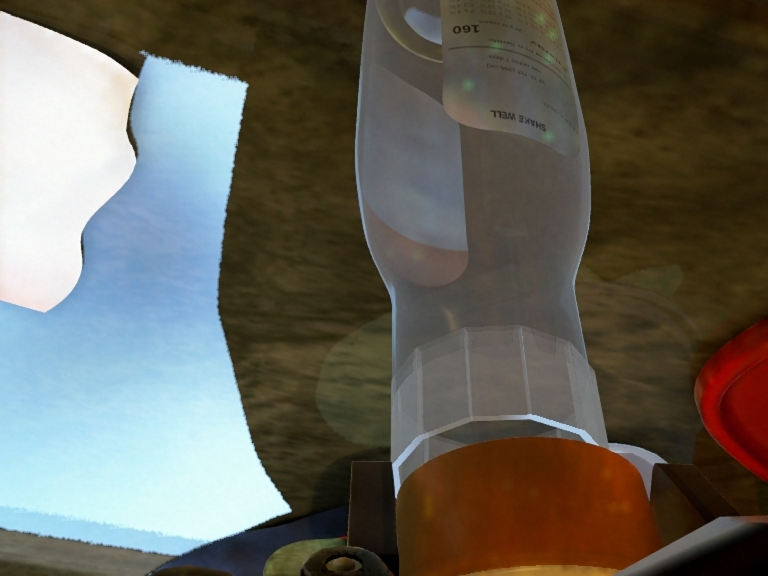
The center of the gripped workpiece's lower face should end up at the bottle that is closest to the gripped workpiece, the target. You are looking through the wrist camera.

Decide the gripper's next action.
Swing the gripped workpiece's tail end 4 degrees towards the camera, pivoting on its leading end. Move the gripped workpiece 3.0 mm left and 1.8 mm towards the camera. Then push it straight on.
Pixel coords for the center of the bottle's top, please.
(500, 478)
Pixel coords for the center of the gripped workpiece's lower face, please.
(518, 498)
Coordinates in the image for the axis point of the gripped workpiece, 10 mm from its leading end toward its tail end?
(524, 550)
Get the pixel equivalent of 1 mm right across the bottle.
5.4
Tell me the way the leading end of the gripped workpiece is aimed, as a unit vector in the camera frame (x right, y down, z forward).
[-0.01, -0.77, 0.64]
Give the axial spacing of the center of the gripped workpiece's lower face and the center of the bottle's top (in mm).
3.5 mm
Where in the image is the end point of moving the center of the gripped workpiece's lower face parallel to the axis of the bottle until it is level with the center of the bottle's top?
(517, 482)
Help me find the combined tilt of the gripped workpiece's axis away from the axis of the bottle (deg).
4 degrees
